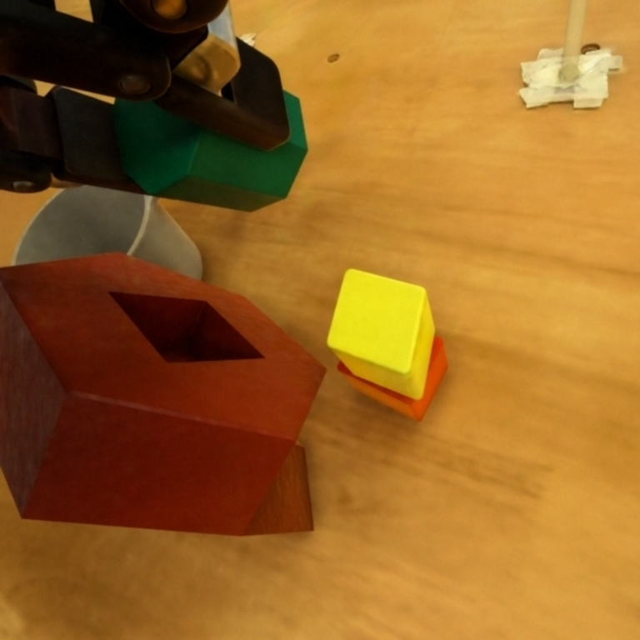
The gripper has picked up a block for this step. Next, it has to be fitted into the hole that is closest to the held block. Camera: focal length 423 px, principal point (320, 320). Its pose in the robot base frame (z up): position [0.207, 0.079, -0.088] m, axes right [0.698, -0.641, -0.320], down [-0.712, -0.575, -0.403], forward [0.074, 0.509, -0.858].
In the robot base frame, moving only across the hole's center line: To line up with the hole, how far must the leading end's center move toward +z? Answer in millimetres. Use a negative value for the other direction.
-8.0
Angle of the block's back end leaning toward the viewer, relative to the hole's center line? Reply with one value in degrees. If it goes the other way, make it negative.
7
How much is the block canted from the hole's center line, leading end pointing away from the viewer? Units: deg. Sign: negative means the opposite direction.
7
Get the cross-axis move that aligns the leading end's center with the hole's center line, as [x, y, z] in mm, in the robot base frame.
[4.5, -12.5, -8.0]
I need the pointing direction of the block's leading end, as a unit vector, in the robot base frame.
[-0.85, 0.03, -0.52]
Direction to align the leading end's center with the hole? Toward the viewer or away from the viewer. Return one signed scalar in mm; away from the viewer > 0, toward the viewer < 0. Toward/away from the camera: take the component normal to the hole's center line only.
-4.3
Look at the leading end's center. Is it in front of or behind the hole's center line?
Behind
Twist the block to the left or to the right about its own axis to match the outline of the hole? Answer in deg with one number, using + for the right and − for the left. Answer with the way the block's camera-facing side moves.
-5
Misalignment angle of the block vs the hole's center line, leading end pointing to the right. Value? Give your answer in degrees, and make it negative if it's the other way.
1
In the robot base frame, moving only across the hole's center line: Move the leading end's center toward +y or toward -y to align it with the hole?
-y
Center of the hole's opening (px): (190, 326)
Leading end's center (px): (192, 192)
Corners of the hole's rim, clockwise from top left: (107, 291), (206, 300), (266, 358), (166, 363)
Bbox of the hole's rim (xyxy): [107, 291, 266, 363]
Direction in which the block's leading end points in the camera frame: [-0.45, 0.80, 0.40]
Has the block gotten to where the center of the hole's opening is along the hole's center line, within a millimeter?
No
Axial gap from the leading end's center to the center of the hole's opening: 39.4 mm
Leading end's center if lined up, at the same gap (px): (238, 217)
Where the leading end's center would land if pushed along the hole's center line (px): (147, 304)
